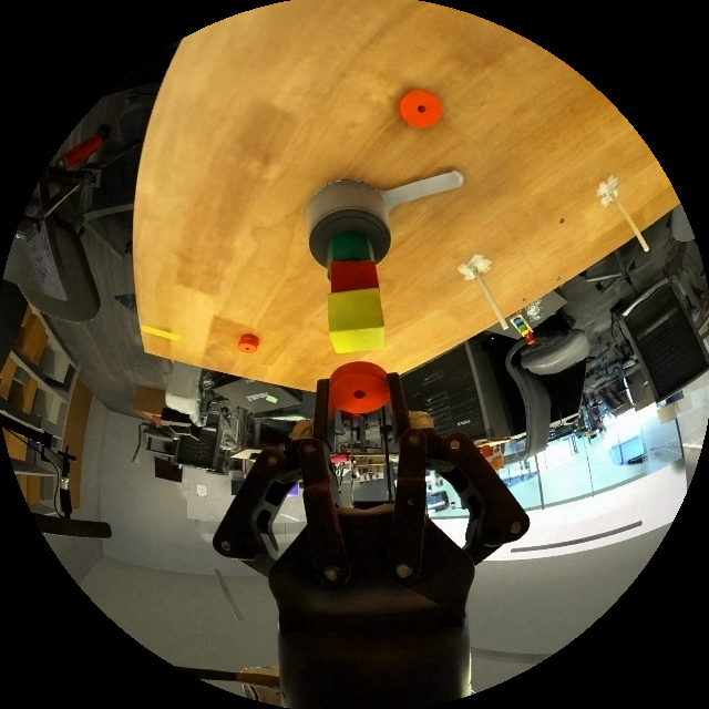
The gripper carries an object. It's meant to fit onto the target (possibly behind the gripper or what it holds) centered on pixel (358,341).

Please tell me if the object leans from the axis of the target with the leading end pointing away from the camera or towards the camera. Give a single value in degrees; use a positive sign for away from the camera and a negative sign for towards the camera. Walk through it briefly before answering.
Leading end at (359, 382)
10 mm back along its center line: (359, 395)
If it were straight, that would be at (360, 398)
The difference has a component of 2.0 px towards the camera
At about 0.55 px/mm, that's 2.0 / 0.55 = 3.6 mm
Its rear end leans asin(3.6 / 10) = 21° that way, so its leading end points away from the camera
Answer: 21
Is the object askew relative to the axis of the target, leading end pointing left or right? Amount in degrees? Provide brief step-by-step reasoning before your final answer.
Leading end at (359, 382)
10 mm back along its center line: (359, 395)
If it were straight, that would be at (360, 398)
The difference has a component of 0.3 px left
At about 1.72 px/mm, that's 0.3 / 1.72 = 0.2 mm
Its rear end leans asin(0.2 / 10) = 1° that way, so its leading end points right
Answer: Right, 1°
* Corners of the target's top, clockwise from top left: (328, 332), (384, 326), (384, 349), (335, 354)
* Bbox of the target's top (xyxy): [328, 326, 384, 354]
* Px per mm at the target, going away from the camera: 0.8
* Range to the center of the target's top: 16.0 cm
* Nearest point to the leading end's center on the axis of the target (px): (361, 380)
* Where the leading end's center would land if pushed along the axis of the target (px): (355, 343)
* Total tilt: 21°
